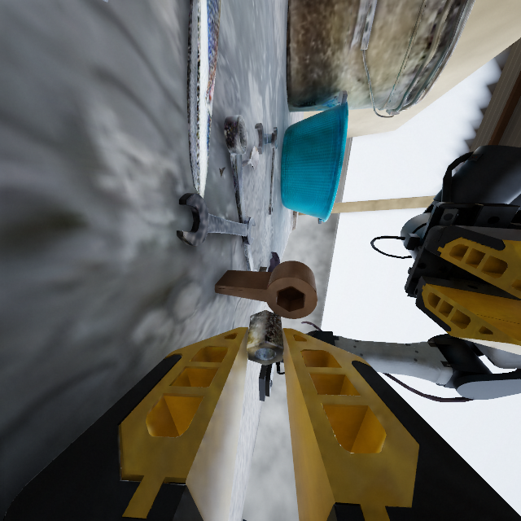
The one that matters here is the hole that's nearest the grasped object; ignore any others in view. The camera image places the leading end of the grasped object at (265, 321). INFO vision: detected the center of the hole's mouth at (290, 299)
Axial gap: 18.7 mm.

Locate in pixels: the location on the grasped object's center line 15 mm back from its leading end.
(265, 346)

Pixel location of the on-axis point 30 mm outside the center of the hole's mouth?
(286, 337)

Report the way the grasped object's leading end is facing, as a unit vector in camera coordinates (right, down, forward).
[0.03, -0.51, 0.86]

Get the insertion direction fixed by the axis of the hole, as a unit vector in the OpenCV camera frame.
[0.22, -0.41, 0.88]

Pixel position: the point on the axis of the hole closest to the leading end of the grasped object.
(288, 320)

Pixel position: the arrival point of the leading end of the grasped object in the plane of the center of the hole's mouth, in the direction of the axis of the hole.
(270, 301)

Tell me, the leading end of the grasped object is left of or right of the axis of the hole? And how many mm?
left, 12.3 mm

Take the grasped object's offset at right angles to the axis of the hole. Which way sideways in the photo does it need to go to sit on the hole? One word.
right

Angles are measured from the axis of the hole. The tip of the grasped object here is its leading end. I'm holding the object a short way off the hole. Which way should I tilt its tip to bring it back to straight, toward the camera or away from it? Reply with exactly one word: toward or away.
away

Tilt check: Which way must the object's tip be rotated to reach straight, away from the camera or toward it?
The tip must be rotated 5° away from the camera.

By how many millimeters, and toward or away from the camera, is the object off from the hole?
4.9 mm away from the camera.

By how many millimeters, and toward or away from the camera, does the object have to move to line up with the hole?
4.9 mm toward the camera.
